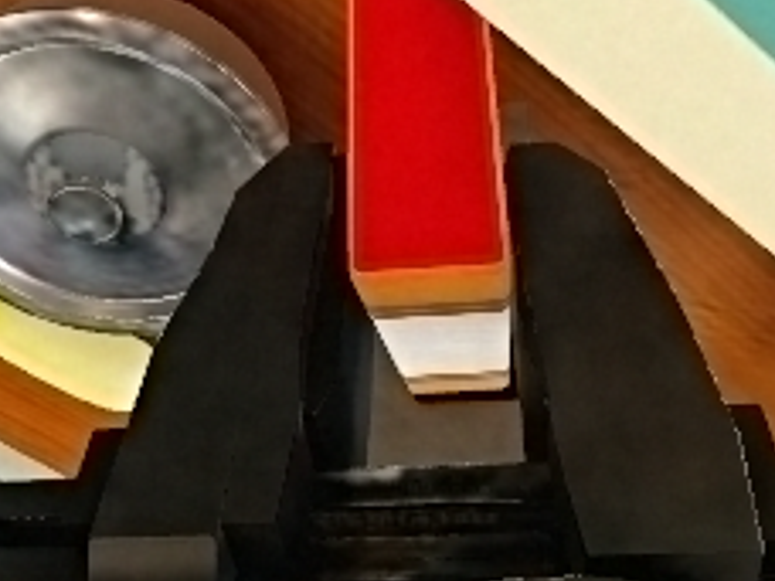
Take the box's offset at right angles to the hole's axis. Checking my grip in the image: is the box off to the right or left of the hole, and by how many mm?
Left, 2 mm
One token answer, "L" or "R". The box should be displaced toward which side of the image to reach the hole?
R
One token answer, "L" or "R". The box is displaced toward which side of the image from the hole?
L
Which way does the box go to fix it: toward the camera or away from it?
Away from the camera, 2 mm.
